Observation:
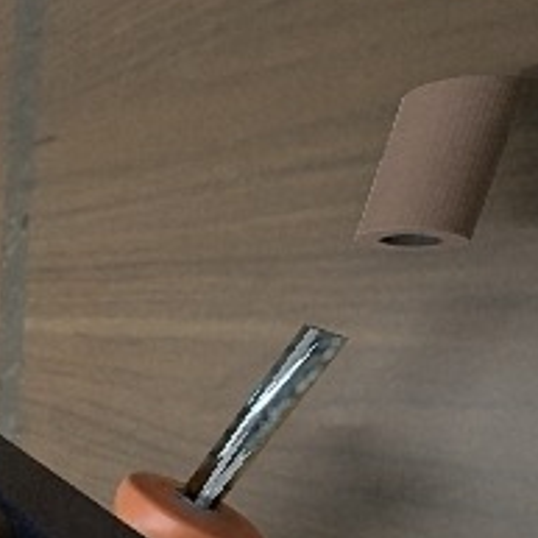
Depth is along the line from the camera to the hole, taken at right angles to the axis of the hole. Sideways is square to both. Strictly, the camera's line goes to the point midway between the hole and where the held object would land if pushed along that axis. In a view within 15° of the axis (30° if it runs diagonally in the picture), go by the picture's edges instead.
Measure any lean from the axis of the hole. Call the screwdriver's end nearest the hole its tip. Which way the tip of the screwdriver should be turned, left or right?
It should be turned to the left.
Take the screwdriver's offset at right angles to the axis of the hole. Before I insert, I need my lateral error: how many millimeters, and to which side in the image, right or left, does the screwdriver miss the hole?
7.9 mm, left
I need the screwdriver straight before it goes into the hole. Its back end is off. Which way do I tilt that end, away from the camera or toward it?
Toward the camera.
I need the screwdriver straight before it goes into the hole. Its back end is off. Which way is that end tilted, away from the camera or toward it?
Away from the camera.
